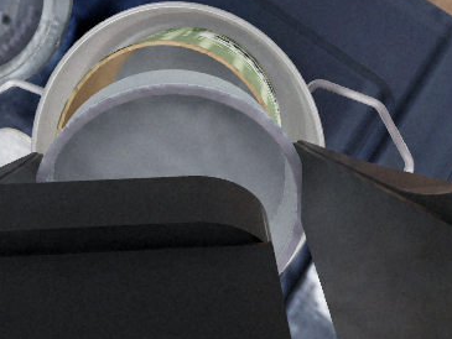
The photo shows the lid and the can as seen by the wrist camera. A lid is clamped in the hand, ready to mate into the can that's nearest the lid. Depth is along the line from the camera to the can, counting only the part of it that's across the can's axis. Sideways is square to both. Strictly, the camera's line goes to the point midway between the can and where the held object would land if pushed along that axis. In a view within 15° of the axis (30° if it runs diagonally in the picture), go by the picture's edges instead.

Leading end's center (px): (169, 176)
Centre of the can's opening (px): (164, 160)
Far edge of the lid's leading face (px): (109, 263)
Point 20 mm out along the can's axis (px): (150, 183)
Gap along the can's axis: 14.2 mm
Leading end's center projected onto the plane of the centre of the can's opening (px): (178, 159)
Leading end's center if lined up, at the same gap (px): (154, 176)

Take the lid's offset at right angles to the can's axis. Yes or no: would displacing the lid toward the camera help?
No

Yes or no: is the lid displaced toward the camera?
Yes

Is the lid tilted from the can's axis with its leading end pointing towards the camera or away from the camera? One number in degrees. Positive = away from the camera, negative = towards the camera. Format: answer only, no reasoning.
-15

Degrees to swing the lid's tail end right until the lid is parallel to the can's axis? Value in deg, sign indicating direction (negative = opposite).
-20

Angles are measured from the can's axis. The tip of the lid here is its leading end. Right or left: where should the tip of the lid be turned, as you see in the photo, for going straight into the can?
right
